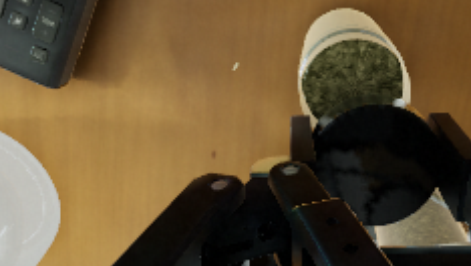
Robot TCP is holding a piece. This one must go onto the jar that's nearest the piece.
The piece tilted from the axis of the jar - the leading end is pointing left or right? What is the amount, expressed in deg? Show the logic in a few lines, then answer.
Leading end at [370, 153]
10 mm back along its center line: [374, 165]
If it were straight, that would be at [373, 165]
The difference has a component of 1.4 px right
At about 2.97 px/mm, that's 1.4 / 2.97 = 0.5 mm
Its back end leans asin(0.5 / 10) = 3° that way, so its leading end points left
=> Left, 3°
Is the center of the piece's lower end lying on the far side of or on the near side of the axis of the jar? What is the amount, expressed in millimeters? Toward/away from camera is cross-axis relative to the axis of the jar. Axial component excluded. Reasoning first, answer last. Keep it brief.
Leading end at [370, 153], jar at [353, 88]
Gap along the axis ≈ 12.0 mm
Pushed straight on, it lands at [367, 140]
Its miss has a component of 54.2 px to the far side
Scale that way ≈ 2.51 px/mm
Offset = 54.2 / 2.51 = 21.6 mm
=> Far side, 21.6 mm
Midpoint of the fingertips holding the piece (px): [367, 137]
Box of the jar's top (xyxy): [304, 39, 403, 134]
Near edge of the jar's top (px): [341, 40]
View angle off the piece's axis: 26°
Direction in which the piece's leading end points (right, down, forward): [-0.02, -0.30, 0.95]
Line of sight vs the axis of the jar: 16°
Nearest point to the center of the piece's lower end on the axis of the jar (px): [355, 97]
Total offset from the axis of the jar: 21.6 mm
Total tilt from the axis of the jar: 3°
